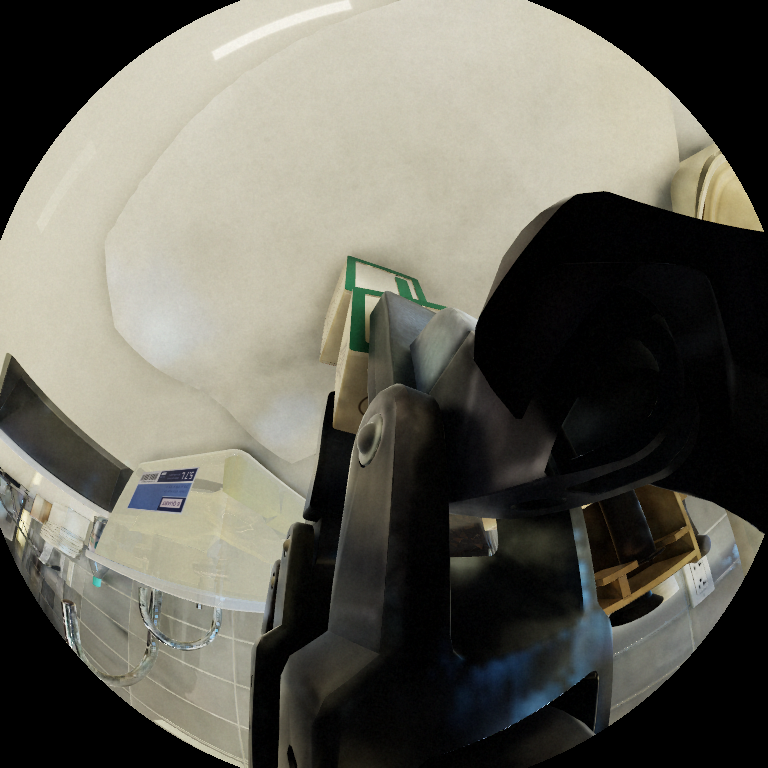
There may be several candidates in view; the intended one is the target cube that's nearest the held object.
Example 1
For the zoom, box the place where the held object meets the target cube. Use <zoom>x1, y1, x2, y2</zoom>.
<zoom>250, 160, 550, 460</zoom>
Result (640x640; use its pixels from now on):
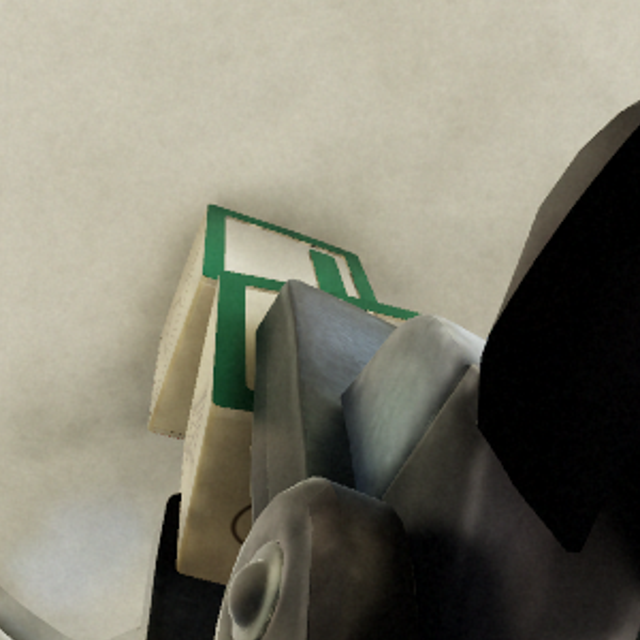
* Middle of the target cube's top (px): [263, 385]
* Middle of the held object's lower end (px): [299, 378]
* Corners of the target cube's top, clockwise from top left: [201, 274], [393, 337], [311, 471], [146, 431]
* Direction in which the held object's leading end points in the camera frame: [-0.06, -0.70, 0.72]
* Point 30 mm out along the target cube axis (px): [278, 538]
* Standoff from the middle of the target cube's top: 3 mm
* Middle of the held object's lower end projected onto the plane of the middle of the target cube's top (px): [297, 367]
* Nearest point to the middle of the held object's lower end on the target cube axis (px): [264, 396]
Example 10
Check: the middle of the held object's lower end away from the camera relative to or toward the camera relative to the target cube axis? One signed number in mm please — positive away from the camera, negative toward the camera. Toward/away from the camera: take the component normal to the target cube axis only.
-3
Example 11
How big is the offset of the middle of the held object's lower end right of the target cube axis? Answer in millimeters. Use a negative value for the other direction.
5
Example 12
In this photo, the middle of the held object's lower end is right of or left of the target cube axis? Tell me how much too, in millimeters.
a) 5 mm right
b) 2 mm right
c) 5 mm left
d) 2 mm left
a
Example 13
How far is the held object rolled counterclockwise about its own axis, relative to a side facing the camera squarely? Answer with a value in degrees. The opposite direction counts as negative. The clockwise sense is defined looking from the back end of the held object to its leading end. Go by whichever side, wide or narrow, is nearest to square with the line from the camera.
-21.9
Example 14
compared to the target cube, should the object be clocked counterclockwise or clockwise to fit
clockwise
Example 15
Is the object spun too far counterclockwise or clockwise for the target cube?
Counterclockwise
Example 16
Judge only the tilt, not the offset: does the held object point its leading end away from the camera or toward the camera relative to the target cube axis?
Away
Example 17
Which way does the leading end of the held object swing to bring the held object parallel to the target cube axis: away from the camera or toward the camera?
Toward
